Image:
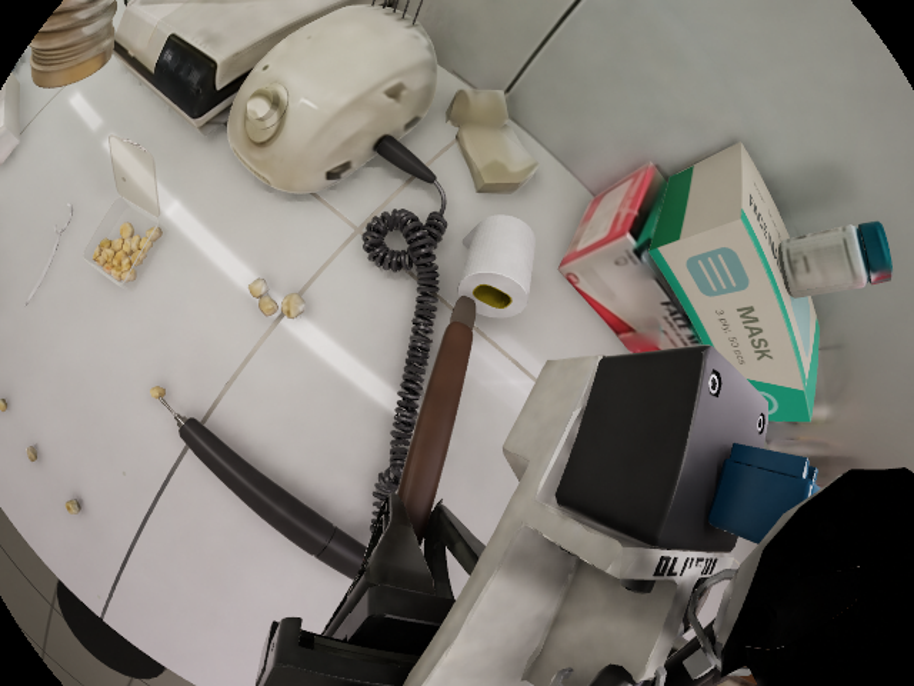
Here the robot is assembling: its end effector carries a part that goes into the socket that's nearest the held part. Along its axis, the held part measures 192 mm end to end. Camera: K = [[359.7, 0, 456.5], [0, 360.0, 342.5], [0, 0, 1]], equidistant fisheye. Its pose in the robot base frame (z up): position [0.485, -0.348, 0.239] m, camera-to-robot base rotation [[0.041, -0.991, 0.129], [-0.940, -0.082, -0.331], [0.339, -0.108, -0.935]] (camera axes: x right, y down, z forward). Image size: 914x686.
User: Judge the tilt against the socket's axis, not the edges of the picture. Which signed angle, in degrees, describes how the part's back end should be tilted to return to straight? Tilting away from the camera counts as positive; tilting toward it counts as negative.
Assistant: +1.5°

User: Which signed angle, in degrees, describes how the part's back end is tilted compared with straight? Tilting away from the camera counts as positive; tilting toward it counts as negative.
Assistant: -1.5°

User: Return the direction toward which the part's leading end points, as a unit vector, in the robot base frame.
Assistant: [0.89, -0.31, -0.32]

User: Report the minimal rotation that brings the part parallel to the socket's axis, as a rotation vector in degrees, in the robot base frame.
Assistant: [0, -1, 1]

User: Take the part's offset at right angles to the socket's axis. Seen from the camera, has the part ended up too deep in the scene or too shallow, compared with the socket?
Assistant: Too deep

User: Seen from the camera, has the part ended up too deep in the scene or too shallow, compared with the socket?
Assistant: Too deep

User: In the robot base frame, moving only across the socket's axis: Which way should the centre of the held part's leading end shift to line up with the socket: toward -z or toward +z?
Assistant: +z
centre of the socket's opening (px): (492, 296)
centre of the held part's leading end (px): (468, 297)
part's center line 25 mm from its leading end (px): (460, 330)
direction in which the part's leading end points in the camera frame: [0.22, -0.82, 0.52]
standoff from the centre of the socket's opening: 1.1 mm
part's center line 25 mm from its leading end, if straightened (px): (460, 330)
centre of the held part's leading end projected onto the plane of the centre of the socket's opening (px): (469, 296)
